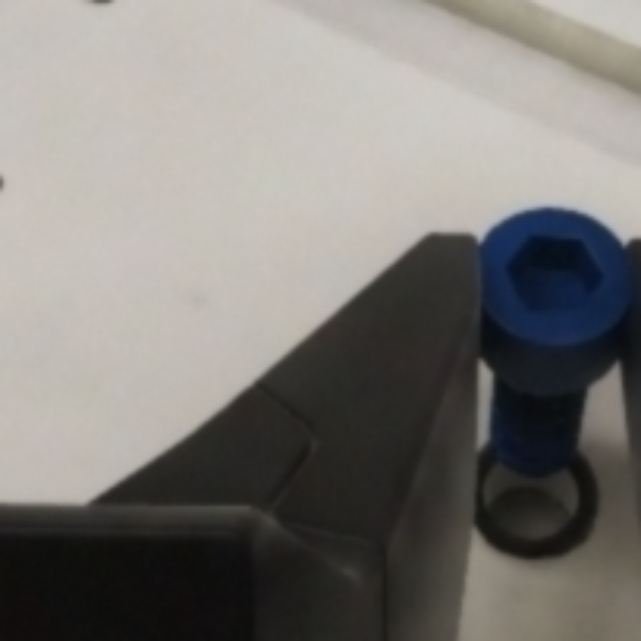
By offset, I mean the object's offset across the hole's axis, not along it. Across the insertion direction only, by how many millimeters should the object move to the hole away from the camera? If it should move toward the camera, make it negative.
-3.1 mm

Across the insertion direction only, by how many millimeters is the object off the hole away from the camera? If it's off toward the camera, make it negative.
+3.1 mm
